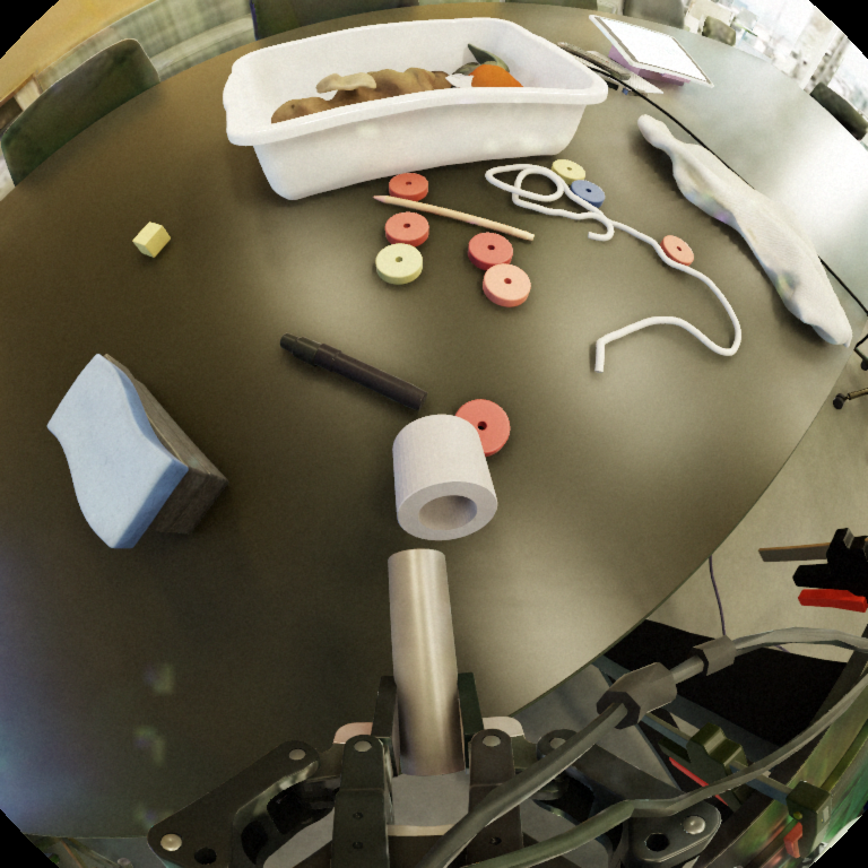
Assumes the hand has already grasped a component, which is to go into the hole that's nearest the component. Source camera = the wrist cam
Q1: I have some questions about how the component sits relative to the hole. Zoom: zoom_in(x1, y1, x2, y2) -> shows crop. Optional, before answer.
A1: zoom_in(220, 450, 620, 850)
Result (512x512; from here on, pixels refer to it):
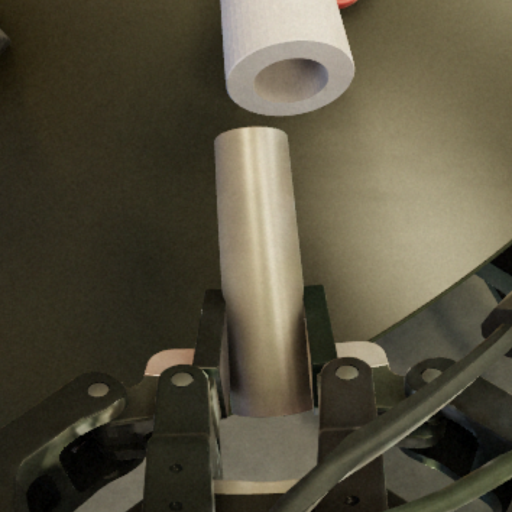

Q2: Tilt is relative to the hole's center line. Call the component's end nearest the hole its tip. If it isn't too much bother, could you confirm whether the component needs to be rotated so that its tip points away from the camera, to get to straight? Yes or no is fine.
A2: Yes

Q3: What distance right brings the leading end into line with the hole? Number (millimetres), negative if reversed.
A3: +16

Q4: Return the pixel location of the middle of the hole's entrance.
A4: (291, 81)

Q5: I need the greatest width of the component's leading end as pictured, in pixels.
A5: 73 px

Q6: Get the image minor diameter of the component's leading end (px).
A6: 25 px

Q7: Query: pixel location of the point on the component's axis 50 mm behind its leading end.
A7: (262, 288)

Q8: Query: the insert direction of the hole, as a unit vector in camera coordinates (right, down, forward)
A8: [-0.11, -0.68, 0.73]

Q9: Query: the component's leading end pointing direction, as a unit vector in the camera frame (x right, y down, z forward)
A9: [-0.09, -0.78, 0.62]

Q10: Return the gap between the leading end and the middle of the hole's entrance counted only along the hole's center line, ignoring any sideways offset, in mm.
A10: 21 mm

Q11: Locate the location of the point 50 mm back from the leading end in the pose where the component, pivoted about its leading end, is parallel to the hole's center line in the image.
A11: (267, 284)

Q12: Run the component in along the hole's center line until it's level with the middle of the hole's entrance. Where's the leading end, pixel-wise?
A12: (245, 89)
